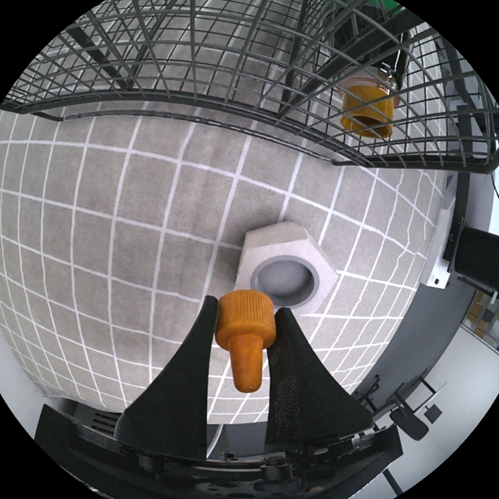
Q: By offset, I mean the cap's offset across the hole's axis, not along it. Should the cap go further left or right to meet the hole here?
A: right

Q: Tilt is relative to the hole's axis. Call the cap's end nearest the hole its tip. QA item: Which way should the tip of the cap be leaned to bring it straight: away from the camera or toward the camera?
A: The tip should be leaned 3° away from the camera.

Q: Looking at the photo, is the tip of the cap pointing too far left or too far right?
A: It's pointing too far left.
